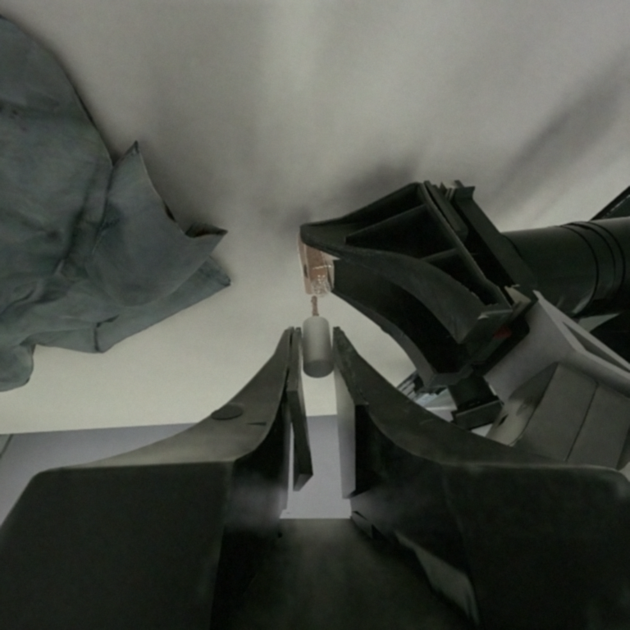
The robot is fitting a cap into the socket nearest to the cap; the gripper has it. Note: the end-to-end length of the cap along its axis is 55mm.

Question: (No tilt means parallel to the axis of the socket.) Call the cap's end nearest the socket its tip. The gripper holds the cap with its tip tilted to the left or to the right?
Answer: The tip is tilted to the right.
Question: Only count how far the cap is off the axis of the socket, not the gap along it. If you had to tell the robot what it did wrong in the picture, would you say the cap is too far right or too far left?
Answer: I'd say it's too far left.
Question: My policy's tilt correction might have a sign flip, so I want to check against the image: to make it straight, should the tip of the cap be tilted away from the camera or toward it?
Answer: The tip should be tilted toward the camera.
